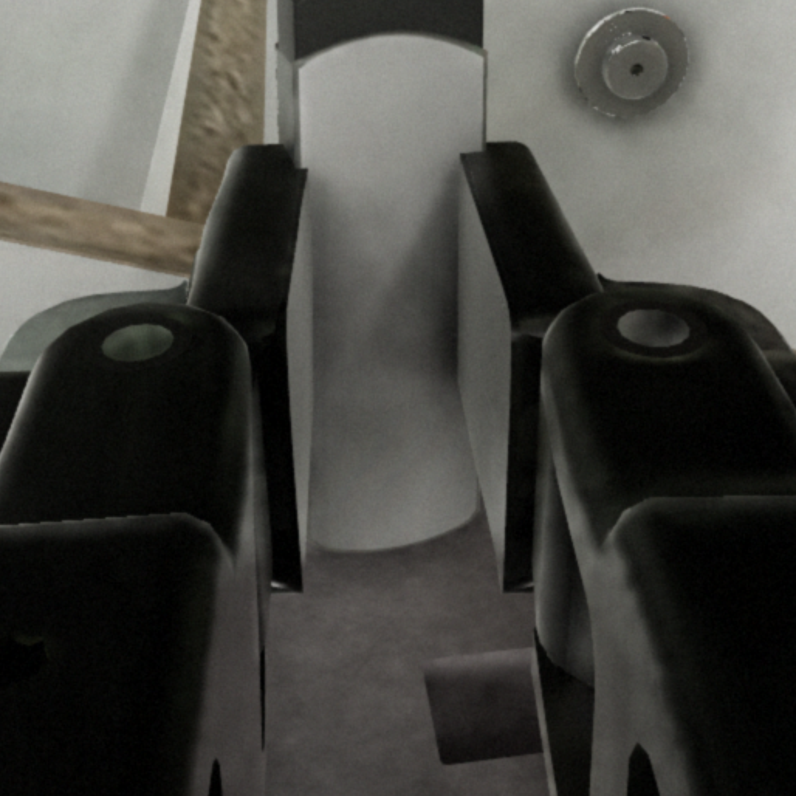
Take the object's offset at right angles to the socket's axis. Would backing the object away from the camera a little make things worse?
Yes
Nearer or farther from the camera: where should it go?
nearer
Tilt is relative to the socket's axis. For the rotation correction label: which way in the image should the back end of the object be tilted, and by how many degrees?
Right, 2°
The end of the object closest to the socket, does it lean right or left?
It leans right.
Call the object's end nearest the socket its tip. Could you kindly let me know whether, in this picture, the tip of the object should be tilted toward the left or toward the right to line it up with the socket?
The tip should be tilted toward the left.
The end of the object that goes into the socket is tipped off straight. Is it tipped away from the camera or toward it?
toward
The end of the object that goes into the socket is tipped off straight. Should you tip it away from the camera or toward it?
away
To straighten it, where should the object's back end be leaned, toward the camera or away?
It should be leaned toward the camera.
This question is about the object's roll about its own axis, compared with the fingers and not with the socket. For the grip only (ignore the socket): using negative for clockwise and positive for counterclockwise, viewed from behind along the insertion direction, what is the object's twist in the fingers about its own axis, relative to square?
13°
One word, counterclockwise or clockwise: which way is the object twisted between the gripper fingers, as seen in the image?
counterclockwise
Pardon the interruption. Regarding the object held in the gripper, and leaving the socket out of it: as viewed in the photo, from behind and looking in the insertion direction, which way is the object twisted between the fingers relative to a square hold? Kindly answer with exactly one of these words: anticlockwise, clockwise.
anticlockwise
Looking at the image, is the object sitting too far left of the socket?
Yes
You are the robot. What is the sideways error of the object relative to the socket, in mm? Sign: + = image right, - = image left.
-15.2 mm
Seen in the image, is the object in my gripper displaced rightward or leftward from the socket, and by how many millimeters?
Leftward, 15.2 mm
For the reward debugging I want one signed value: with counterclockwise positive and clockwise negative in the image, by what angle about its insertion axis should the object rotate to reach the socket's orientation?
-7°
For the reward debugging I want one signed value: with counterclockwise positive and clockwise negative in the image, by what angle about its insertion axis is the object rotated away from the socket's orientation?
7°
